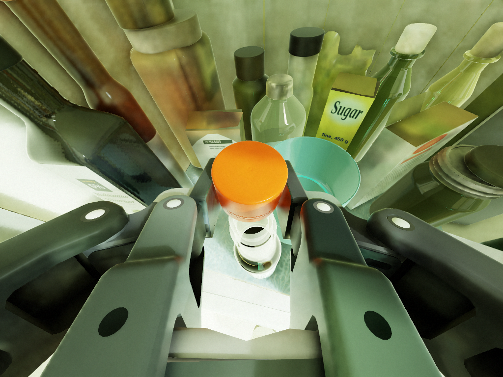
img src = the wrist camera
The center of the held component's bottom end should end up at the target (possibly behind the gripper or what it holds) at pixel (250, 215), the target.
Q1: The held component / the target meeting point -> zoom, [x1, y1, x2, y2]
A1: [200, 130, 330, 260]
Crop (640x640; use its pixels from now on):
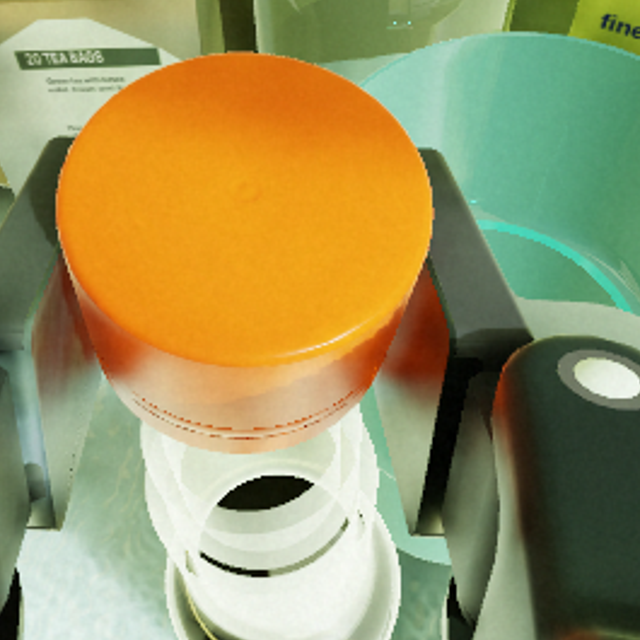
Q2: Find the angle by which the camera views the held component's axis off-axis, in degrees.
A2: 27
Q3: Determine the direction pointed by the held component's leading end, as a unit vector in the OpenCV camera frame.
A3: [-0.03, 0.47, 0.88]
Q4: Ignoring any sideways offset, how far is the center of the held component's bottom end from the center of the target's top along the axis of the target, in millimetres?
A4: 14.3 mm
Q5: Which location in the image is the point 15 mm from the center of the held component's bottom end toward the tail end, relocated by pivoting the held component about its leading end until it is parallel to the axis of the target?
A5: [226, 225]
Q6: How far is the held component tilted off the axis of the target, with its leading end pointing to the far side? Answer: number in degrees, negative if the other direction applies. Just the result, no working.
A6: 5
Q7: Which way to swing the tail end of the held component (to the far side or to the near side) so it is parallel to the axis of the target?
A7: Far side
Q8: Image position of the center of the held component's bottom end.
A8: [241, 310]
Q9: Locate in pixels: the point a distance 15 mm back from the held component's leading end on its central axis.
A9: [244, 236]
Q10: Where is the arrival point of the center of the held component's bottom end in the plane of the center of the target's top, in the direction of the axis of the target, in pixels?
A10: [251, 370]
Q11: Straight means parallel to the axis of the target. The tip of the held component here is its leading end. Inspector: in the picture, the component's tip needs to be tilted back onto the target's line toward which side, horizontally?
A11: Right
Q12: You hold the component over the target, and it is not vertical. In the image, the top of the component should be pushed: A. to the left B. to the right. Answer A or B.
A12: A
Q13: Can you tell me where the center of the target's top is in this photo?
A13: [250, 422]
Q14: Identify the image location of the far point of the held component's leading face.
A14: [218, 190]
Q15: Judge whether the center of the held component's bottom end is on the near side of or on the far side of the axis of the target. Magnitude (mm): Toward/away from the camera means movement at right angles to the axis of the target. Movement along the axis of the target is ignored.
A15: 6.7 mm to the far side
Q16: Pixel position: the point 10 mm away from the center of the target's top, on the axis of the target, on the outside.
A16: [242, 385]
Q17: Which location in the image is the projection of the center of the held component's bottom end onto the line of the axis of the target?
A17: [239, 367]
